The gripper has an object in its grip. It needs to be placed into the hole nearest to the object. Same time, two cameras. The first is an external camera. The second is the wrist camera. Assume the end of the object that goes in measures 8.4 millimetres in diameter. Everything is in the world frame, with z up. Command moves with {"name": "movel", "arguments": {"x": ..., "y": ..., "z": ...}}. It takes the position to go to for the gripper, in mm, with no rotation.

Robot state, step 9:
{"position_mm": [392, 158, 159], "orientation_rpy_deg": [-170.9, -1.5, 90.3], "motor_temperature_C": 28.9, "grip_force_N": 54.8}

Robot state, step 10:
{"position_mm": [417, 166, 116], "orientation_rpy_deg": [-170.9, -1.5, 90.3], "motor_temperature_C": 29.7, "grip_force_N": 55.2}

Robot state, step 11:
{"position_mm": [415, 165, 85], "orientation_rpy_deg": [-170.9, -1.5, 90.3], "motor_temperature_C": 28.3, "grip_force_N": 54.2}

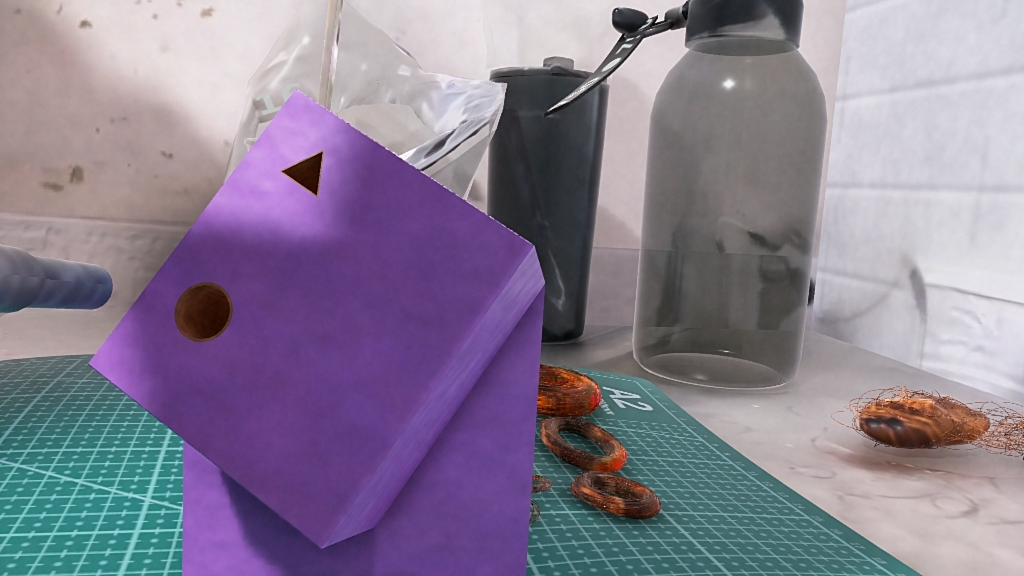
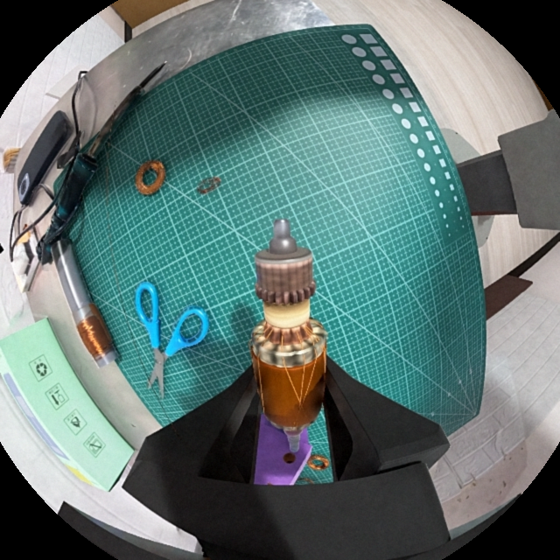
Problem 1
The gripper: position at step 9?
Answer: [392, 158, 159]

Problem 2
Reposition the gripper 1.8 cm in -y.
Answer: {"name": "movel", "arguments": {"x": 415, "y": 147, "z": 85}}
